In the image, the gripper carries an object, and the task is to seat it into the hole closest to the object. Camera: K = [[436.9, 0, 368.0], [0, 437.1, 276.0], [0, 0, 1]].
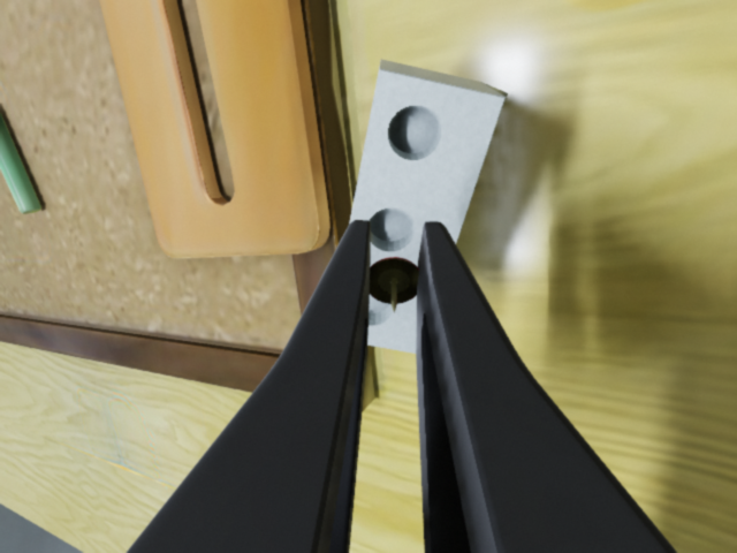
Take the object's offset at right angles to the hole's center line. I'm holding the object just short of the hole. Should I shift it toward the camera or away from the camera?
I should shift it away from the camera.
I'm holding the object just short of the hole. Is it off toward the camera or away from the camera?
It's off toward the camera.
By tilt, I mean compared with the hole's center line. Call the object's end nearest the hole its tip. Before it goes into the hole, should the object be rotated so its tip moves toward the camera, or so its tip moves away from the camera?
It should be rotated so its tip moves away from the camera.
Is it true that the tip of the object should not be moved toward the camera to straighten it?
Yes
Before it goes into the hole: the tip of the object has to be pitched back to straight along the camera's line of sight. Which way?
Away from the lens
